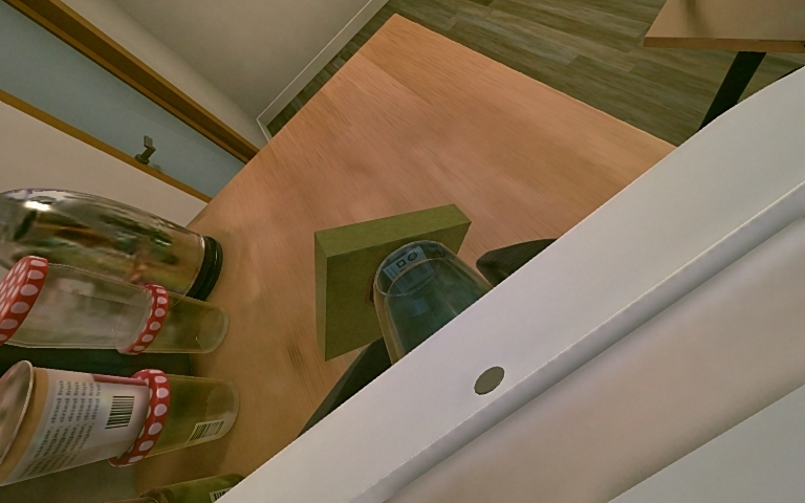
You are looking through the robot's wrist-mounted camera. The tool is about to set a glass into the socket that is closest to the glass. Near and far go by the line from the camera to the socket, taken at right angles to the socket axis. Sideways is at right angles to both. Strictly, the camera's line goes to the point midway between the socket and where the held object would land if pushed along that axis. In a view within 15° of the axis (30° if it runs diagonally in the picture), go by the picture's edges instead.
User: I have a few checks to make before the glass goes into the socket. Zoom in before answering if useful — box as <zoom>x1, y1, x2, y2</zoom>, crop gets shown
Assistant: <zoom>310, 180, 510, 380</zoom>
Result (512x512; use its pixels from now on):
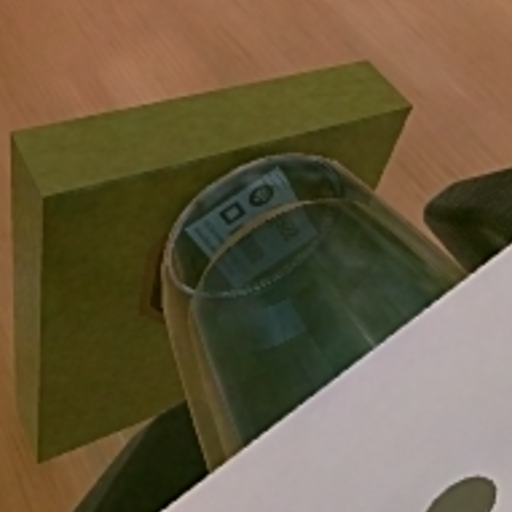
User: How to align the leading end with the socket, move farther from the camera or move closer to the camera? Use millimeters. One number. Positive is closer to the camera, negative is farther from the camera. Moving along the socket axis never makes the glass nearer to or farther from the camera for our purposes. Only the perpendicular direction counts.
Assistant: -15.8
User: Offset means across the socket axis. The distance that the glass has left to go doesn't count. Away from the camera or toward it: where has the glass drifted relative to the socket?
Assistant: Toward it
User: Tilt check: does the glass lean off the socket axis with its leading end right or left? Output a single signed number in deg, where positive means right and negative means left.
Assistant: 1
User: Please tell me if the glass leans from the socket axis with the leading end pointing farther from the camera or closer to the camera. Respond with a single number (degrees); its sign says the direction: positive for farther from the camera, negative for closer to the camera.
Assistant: 5
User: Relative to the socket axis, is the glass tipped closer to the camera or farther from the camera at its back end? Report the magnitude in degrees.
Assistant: Closer, 5 degrees
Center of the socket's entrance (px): (251, 248)
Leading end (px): (252, 228)
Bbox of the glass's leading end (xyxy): [161, 151, 337, 296]
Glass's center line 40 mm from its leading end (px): (338, 358)
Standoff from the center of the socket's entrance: 4.3 mm
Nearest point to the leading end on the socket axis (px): (259, 260)
